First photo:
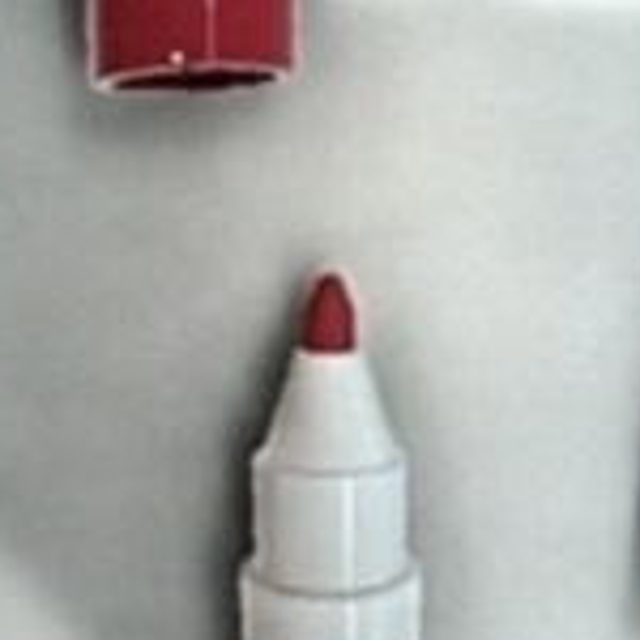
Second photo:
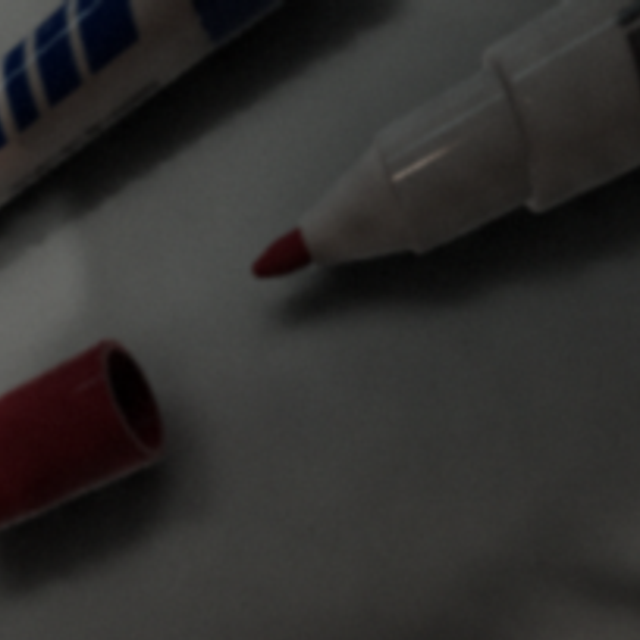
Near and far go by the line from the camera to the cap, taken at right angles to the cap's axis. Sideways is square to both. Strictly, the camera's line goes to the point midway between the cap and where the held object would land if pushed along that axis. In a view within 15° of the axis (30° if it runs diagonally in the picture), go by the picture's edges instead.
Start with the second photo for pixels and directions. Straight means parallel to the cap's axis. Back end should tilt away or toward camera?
away
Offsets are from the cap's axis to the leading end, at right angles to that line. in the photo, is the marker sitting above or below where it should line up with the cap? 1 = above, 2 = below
1
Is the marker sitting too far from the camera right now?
Yes
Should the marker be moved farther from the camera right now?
No
